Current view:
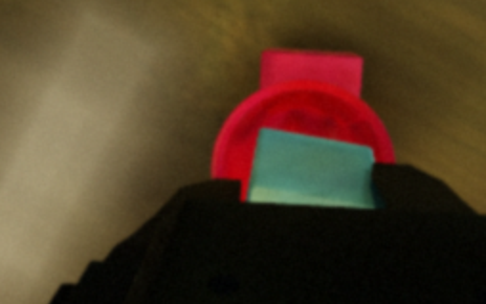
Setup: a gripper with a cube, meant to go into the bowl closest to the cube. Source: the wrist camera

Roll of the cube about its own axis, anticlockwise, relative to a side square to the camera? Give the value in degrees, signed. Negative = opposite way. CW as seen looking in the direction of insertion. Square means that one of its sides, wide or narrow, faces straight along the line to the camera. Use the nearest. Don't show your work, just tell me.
-12
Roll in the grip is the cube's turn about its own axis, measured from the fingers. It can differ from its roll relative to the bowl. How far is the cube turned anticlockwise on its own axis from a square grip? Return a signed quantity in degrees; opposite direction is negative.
-8
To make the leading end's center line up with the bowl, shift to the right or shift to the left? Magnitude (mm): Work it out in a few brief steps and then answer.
Leading end at (304, 184), bowl at (303, 172)
Gap along the axis ≈ 29.9 mm
Pushed straight in, it lands at (303, 155)
Its miss has a component of 0.4 px to the right
Scale that way ≈ 3.93 px/mm
Offset = 0.4 / 3.93 = 0.1 mm
Answer: Left, 0.1 mm
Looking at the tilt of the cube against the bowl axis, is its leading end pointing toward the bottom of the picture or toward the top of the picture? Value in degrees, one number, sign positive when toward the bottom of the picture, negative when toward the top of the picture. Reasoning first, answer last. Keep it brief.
Leading end at (304, 184)
10 mm back along its center line: (304, 211)
If it were straight, that would be at (305, 197)
The difference has a component of 14.3 px toward the bottom of the picture
At about 4.99 px/mm, that's 14.3 / 4.99 = 2.9 mm
Its back end leans asin(2.9 / 10) = 17° that way, so its leading end points toward the top of the picture
Answer: -17
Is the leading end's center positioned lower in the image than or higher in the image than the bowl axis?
Higher
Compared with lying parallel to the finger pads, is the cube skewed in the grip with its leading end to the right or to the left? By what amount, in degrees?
0 deg
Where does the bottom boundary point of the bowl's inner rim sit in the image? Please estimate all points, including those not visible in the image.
(302, 251)
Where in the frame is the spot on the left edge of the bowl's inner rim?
(220, 171)
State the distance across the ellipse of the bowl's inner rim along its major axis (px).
166 px
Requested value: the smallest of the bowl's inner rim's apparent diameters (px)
160 px
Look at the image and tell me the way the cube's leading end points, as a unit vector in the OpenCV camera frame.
[0.02, -0.46, 0.89]
